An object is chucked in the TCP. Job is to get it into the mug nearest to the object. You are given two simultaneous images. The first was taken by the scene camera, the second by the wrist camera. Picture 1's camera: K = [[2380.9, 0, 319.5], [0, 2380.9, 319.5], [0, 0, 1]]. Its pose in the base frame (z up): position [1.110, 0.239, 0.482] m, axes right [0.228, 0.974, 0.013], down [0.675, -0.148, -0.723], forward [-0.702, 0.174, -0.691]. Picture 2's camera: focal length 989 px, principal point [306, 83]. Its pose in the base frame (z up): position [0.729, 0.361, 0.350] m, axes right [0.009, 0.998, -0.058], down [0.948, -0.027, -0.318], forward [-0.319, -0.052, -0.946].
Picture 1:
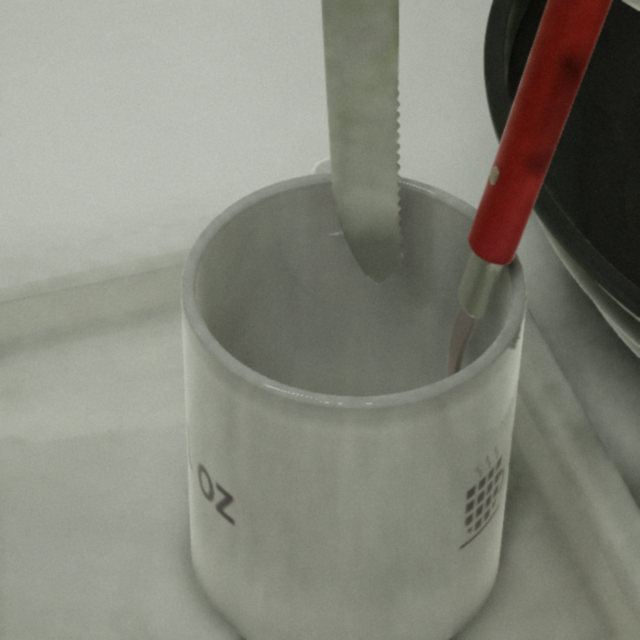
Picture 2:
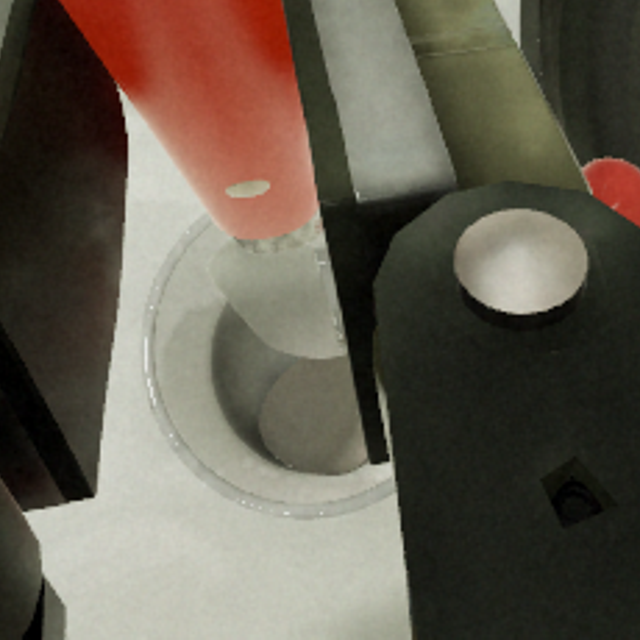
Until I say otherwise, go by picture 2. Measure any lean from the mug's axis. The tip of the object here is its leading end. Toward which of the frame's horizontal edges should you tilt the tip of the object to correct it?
Toward the top edge
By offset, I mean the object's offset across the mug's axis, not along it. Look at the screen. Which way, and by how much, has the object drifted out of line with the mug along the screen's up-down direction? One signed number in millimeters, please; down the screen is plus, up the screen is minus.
+4.2 mm
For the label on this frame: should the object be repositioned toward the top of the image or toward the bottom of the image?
Top
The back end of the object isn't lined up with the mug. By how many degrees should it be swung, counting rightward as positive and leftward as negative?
+2°
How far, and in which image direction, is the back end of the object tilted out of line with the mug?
2° to the left
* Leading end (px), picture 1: [380, 282]
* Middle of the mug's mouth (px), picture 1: [354, 281]
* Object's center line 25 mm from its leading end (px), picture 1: [377, 195]
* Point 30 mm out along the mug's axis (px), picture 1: [357, 184]
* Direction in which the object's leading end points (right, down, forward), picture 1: [0.04, 0.78, 0.62]
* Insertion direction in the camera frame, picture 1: [-0.01, 0.72, 0.69]
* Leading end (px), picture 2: [325, 356]
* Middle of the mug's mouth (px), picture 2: [304, 338]
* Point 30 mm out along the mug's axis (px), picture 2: [296, 328]
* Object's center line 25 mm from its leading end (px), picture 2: [316, 337]
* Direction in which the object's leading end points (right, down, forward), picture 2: [0.09, 0.41, 0.91]
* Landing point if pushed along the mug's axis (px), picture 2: [325, 356]
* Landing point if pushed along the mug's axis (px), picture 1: [379, 290]
